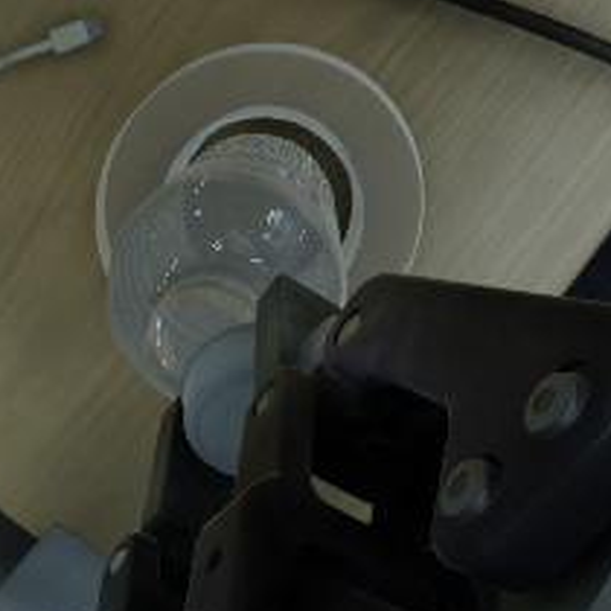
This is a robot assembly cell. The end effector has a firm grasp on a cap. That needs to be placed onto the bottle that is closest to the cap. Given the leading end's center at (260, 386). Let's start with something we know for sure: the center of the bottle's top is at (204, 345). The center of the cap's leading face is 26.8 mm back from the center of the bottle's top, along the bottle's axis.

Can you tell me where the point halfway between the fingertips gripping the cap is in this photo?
(267, 371)
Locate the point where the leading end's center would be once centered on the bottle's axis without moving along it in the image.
(187, 388)
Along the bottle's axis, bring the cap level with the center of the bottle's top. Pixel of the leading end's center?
(267, 343)
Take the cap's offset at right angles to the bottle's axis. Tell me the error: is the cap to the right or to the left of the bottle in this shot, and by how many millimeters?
To the right, 12.6 millimeters
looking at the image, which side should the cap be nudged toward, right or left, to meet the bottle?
left
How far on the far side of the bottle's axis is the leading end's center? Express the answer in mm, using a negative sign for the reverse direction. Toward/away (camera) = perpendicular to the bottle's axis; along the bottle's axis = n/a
-4.2
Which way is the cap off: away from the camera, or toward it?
toward
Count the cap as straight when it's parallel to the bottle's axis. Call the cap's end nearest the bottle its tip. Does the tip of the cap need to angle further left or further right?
Further right
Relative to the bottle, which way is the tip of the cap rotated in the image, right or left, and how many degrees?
Left, 9 degrees
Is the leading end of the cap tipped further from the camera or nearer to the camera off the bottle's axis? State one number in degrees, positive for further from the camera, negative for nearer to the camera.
-14
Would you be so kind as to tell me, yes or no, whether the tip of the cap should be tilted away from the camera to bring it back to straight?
Yes
